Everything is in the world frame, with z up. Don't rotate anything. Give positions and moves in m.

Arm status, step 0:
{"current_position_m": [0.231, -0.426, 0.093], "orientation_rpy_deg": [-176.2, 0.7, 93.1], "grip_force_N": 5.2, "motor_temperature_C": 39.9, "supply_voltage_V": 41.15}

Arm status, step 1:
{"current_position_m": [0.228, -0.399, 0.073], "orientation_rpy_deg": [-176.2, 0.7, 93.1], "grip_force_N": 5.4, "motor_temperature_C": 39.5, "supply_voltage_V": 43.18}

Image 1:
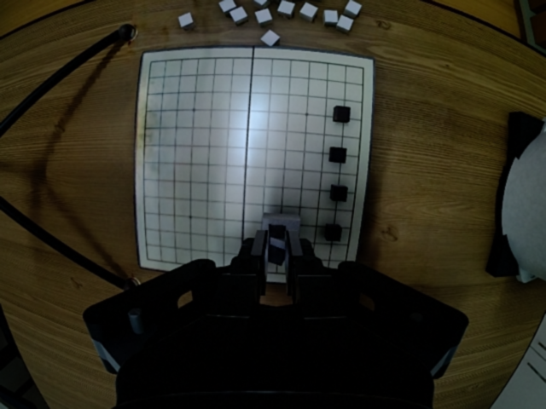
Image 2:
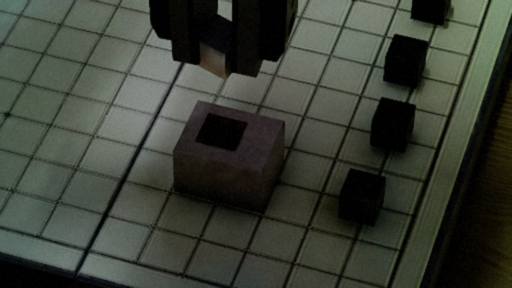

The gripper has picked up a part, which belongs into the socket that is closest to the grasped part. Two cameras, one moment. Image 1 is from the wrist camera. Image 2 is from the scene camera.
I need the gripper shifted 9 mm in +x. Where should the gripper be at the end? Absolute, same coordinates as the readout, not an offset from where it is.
[0.237, -0.399, 0.073]
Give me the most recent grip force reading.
5.4 N
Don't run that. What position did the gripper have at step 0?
[0.231, -0.426, 0.093]
